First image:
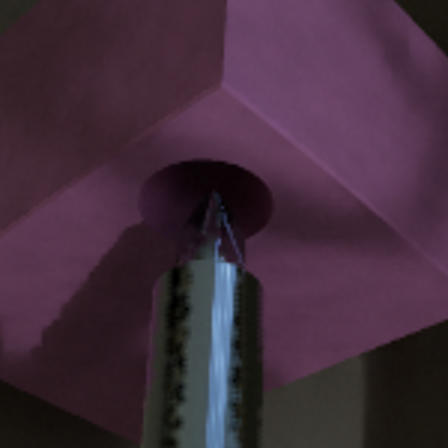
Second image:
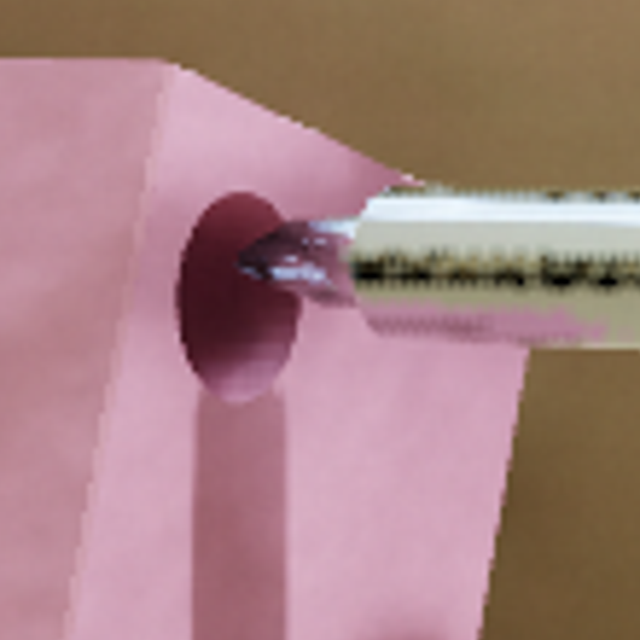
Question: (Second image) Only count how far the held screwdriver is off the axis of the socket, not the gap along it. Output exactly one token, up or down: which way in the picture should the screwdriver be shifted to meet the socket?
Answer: down

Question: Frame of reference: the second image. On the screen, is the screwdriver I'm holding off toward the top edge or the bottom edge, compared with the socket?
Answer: top
